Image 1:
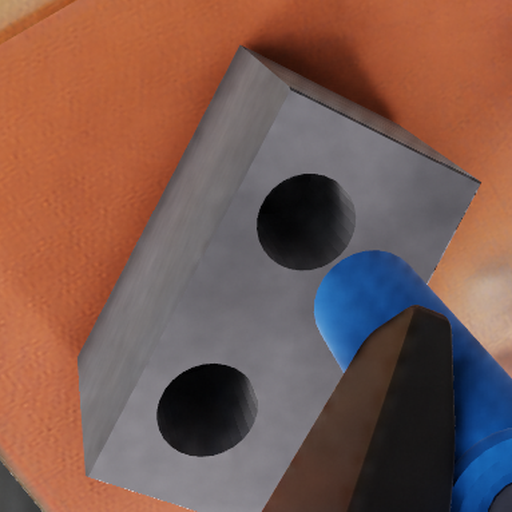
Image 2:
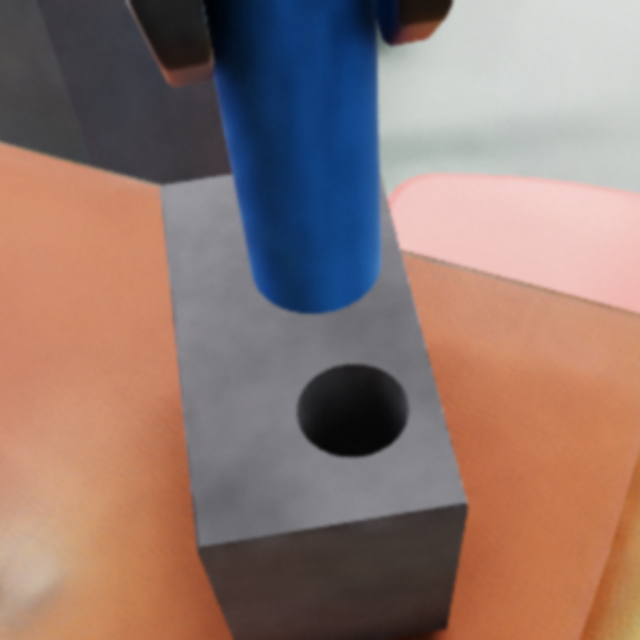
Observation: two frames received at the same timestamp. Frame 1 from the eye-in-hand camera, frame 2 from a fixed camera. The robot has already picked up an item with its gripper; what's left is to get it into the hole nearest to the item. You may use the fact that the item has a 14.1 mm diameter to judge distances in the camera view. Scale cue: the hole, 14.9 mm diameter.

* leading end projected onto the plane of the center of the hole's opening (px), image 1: [319, 239]
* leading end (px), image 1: [366, 300]
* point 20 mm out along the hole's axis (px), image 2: [347, 311]

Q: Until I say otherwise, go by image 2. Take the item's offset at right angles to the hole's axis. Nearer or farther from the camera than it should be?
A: farther

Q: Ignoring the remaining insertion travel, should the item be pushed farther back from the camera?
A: No.

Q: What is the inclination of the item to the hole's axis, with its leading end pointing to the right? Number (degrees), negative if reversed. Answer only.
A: 1
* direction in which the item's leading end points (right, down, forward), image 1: [-0.33, -0.23, 0.92]
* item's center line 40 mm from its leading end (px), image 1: [481, 457]
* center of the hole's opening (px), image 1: [307, 222]
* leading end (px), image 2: [316, 269]
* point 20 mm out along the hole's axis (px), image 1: [340, 266]
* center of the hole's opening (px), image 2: [352, 409]
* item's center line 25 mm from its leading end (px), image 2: [295, 64]
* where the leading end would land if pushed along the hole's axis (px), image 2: [328, 403]
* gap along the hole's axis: 26.0 mm

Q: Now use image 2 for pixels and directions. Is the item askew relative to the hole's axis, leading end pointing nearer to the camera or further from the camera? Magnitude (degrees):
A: nearer, 1°

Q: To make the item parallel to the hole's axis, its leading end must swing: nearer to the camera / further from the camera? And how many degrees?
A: further, 1°

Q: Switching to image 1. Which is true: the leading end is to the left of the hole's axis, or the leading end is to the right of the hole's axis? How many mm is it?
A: right, 1.9 mm

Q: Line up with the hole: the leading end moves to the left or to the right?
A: left
